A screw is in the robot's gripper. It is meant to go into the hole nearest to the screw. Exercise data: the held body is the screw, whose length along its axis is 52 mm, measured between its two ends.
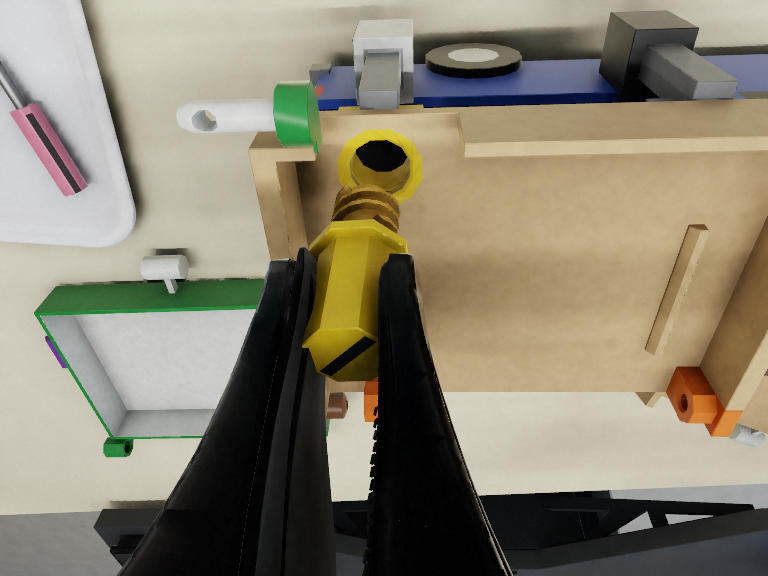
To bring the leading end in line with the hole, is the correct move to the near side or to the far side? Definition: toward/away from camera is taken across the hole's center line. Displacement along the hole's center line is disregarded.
Far side

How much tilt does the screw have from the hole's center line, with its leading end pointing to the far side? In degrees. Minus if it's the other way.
-9

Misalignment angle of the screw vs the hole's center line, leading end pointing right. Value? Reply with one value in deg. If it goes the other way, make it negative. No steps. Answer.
1

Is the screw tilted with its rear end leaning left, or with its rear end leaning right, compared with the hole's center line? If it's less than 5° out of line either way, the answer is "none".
none

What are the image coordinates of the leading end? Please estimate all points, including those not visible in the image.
[367, 204]

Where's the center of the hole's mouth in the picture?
[379, 170]

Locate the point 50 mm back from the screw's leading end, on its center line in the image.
[348, 348]

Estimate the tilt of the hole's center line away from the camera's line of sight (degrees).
26°

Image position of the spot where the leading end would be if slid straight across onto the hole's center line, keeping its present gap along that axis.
[376, 212]

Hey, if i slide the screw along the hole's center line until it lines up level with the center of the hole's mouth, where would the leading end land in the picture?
[373, 163]

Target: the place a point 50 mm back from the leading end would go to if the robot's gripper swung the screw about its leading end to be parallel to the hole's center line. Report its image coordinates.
[353, 323]
